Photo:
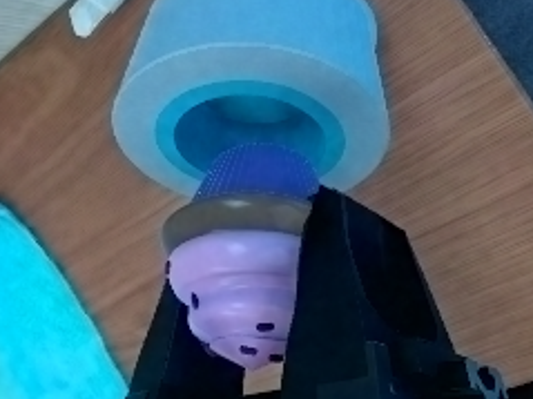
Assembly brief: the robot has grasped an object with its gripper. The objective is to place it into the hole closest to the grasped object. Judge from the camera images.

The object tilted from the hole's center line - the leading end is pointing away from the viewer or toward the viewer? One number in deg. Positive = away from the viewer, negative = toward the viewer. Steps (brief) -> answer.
If it were straight, the object would be seen about 58° from end-on
It's seen about 58° from end-on
Its rear end leans 58 - 58 = 0°
So: 0
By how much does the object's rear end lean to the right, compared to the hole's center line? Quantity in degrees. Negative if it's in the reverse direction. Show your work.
Leading end at (263, 170)
50 mm back along its center line: (252, 367)
If it were straight, that would be at (252, 368)
The difference has a component of 0.8 px to the right
At about 4.55 px/mm, that's 0.8 / 4.55 = 0.2 mm
Its rear end leans asin(0.2 / 50) = 0° that way
So: 0
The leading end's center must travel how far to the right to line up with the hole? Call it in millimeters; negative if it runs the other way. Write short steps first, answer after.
Leading end at (263, 170), hole at (250, 145)
Gap along the axis ≈ 16.1 mm
Pushed straight in, it lands at (265, 128)
Its miss has a component of 14.0 px to the right
Scale that way ≈ 2.95 px/mm
Offset = 14.0 / 2.95 = 4.7 mm
So: -4.7
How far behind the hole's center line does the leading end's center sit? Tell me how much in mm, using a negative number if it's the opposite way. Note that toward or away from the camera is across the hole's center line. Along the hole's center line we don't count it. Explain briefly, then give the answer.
Leading end at (263, 170), hole at (250, 145)
Gap along the axis ≈ 16.1 mm
Pushed straight in, it lands at (265, 128)
Its miss has a component of 18.5 px toward the viewer
Scale that way ≈ 1.75 px/mm
Offset = 18.5 / 1.75 = 10.6 mm
So: -10.6
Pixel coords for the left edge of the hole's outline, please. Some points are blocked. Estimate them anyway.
(173, 140)
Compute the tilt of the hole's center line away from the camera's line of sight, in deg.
55°
